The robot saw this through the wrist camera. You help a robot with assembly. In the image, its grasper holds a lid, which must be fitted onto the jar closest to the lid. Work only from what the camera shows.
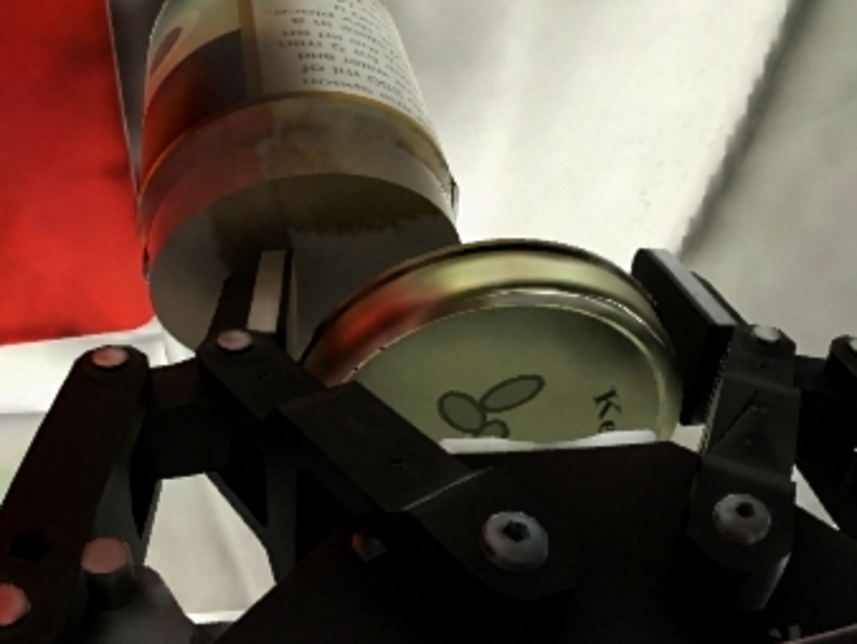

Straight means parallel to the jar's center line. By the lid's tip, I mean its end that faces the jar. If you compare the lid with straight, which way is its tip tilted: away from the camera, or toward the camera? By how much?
Away from the camera, 18.6 degrees
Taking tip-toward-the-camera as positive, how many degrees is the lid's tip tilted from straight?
-18.6 degrees
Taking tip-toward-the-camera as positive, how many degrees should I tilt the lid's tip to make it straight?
18.6 degrees
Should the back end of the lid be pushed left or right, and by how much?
Right, 3.5°
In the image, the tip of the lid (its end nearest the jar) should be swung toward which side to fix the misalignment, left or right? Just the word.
left
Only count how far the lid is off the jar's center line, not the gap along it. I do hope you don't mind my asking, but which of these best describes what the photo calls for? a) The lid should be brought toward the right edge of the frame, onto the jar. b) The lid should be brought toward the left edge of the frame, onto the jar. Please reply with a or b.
b
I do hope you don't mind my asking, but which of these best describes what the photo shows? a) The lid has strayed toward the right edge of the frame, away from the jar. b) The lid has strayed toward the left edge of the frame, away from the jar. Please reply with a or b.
a
